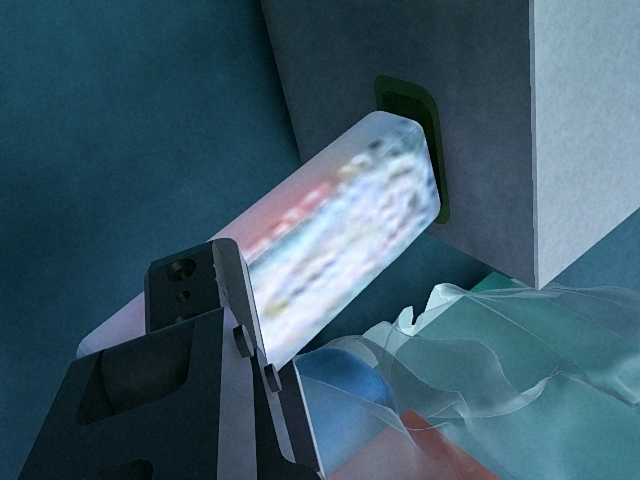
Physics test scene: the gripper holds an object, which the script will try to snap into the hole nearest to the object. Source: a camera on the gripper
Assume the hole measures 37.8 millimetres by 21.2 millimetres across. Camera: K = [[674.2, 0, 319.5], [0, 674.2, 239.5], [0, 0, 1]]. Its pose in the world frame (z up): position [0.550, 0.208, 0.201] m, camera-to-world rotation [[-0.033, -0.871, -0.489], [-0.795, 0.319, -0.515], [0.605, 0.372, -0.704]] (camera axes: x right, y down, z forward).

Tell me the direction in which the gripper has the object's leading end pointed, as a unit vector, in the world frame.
[0.33, -0.94, -0.07]
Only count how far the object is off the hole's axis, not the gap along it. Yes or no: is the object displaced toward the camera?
Yes
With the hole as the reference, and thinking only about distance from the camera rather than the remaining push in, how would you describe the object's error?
Closer to the camera than the target
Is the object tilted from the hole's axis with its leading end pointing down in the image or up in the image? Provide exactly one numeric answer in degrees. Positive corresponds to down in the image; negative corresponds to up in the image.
-8
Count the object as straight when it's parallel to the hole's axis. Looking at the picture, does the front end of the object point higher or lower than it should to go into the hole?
higher
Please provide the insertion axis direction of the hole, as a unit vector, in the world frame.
[0.22, -0.98, 0.00]
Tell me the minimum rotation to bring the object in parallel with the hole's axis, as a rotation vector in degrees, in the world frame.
[-4, -1, -7]
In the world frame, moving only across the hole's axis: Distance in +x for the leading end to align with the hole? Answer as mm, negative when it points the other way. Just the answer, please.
-2.1
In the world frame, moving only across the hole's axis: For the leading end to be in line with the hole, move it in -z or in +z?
-z
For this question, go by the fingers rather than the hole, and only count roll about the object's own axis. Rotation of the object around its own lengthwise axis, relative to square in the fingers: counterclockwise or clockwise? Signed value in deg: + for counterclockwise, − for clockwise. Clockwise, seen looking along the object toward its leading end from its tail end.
1
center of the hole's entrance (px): (412, 152)
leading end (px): (413, 158)
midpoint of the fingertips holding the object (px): (229, 335)
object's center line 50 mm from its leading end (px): (289, 268)
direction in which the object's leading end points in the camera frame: [0.70, -0.61, 0.37]
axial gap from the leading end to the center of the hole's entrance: 4.5 mm
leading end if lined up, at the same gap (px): (401, 159)
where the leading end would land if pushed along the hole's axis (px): (425, 151)
